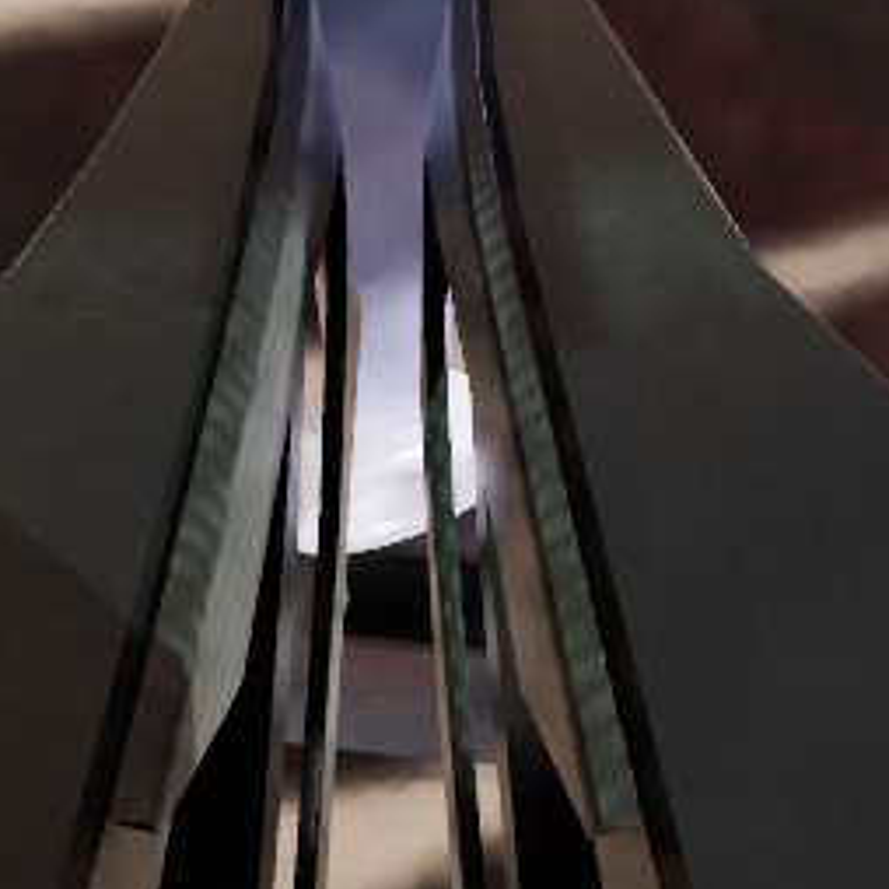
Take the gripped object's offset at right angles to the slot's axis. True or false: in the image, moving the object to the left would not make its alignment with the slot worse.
False

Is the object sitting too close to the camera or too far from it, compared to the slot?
Too close

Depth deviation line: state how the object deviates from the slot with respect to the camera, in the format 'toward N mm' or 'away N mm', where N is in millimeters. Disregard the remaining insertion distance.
toward 1 mm

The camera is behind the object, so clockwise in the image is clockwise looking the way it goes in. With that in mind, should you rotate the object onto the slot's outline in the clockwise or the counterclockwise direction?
Rotate it in the clockwise direction.

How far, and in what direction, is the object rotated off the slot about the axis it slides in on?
29 degrees counterclockwise

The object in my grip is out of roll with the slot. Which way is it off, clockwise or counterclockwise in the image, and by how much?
Counterclockwise, by 29°.

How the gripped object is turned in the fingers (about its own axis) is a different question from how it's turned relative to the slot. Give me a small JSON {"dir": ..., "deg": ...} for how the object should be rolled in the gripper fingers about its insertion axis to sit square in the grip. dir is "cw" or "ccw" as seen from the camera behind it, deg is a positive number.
{"dir": "cw", "deg": 21}
